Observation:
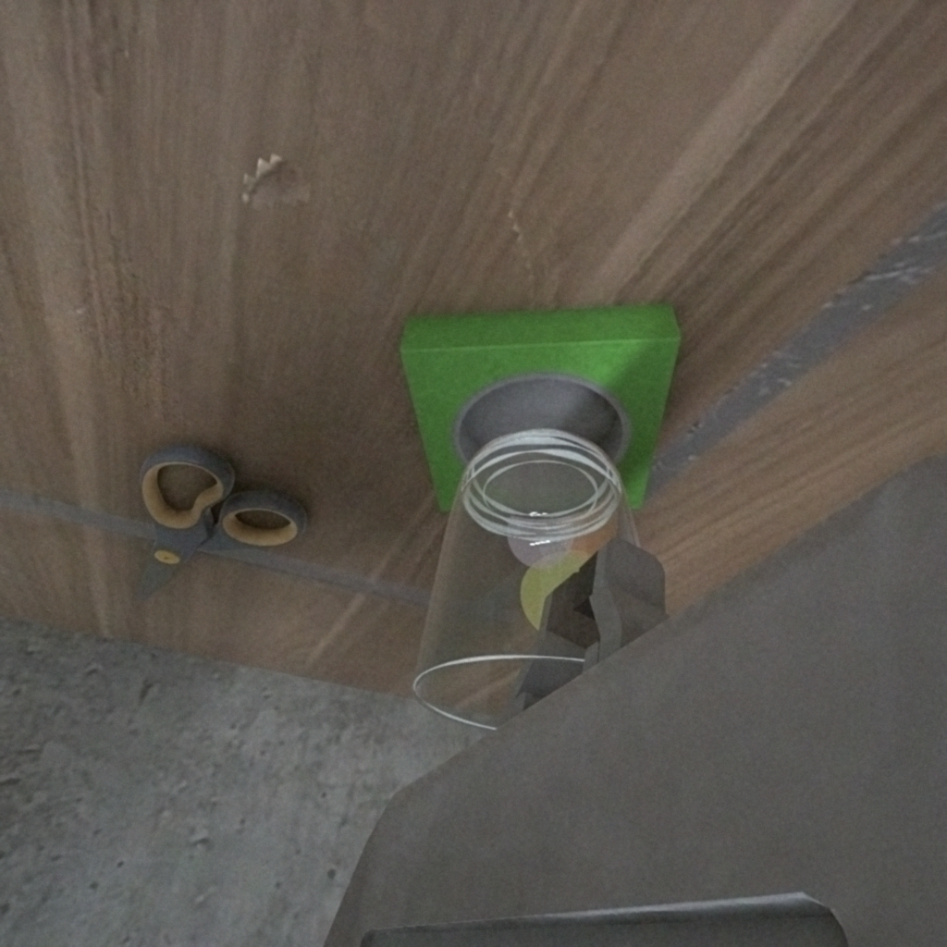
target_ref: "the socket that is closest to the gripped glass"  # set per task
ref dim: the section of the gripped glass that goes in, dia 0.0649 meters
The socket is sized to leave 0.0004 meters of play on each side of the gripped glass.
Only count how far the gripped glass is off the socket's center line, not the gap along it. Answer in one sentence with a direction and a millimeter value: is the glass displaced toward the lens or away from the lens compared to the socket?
It is displaced 8.7 mm away from the lens.
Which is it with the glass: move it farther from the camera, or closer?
Move it closer to the camera, 8.7 mm.
